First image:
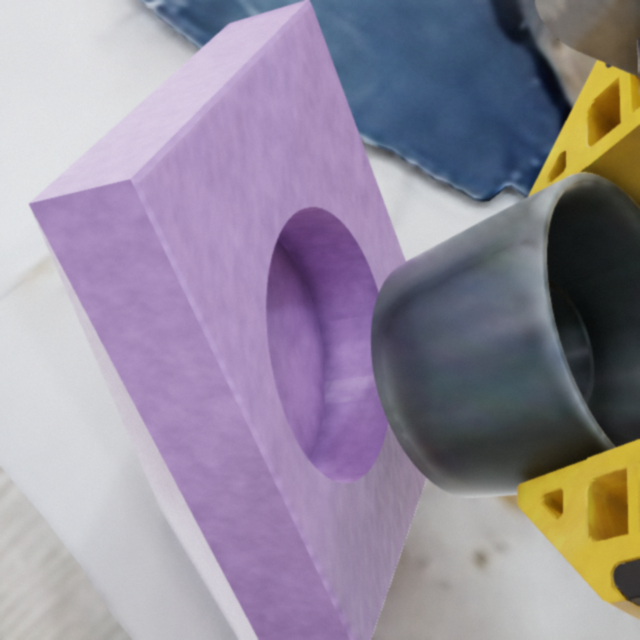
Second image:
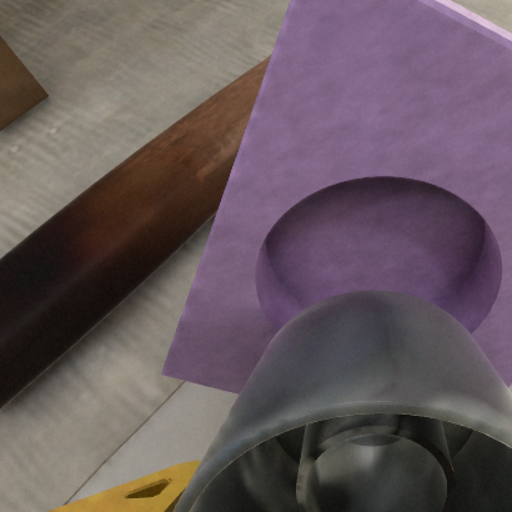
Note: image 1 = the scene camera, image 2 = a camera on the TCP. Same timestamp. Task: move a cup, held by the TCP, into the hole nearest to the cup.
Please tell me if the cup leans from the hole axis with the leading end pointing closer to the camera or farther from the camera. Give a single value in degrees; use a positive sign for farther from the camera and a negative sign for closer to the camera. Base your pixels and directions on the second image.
16
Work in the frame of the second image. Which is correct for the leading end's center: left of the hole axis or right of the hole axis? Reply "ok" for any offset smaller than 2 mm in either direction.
Left
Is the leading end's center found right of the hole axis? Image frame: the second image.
No
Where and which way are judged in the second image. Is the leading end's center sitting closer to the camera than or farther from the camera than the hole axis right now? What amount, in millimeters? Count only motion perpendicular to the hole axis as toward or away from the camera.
Farther, 14.9 mm
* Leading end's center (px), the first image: (445, 377)
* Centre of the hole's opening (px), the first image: (335, 343)
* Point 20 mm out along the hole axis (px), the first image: (424, 330)
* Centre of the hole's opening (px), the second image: (379, 286)
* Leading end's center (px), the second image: (372, 393)
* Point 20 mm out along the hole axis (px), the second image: (384, 349)
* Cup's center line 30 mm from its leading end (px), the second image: (376, 504)
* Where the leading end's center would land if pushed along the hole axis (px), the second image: (369, 332)
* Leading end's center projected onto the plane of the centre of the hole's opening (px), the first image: (364, 387)
